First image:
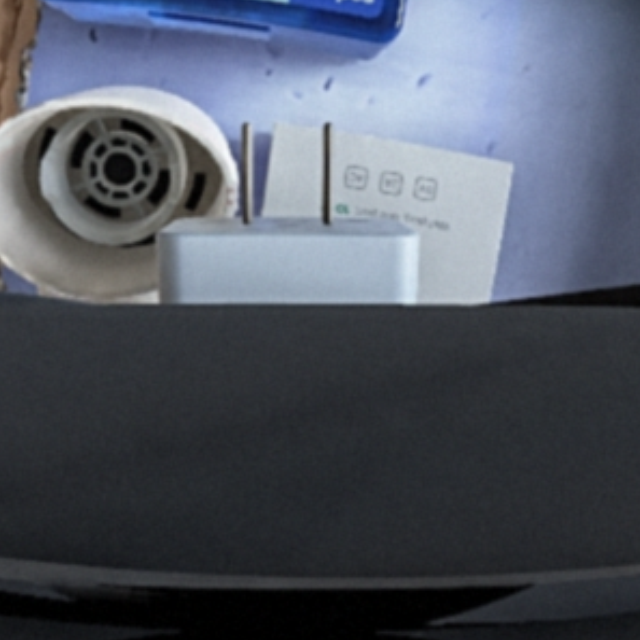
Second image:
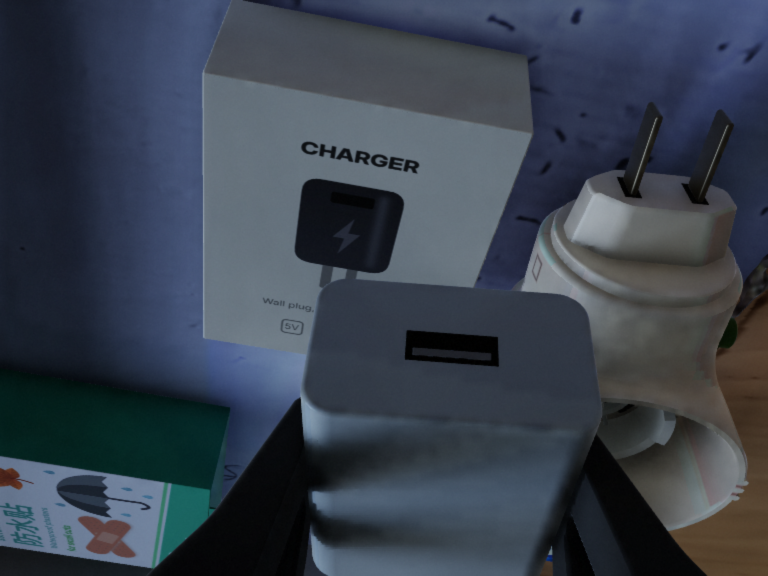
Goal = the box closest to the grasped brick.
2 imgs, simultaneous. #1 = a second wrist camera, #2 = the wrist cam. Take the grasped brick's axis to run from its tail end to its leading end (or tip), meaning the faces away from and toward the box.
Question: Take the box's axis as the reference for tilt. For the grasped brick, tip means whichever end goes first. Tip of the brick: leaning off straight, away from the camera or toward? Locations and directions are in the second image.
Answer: Away
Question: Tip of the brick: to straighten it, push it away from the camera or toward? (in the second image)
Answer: Toward
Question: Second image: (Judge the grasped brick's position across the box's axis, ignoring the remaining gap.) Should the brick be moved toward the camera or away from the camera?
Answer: away from the camera
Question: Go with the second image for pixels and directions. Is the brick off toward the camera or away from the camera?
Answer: toward the camera
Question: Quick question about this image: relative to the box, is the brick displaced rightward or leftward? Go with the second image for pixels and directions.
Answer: It's displaced rightward.
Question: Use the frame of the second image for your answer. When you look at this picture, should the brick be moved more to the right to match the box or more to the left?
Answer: left
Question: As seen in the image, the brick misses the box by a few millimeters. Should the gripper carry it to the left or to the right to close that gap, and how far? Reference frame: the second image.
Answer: To the left, 19.8 mm
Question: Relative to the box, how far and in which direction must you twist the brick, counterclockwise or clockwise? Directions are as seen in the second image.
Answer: Twist it 8° clockwise.
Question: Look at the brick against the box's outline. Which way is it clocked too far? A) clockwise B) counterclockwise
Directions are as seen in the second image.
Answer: B
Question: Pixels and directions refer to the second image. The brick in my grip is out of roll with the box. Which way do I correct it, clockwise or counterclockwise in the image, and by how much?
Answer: Clockwise, by 8°.
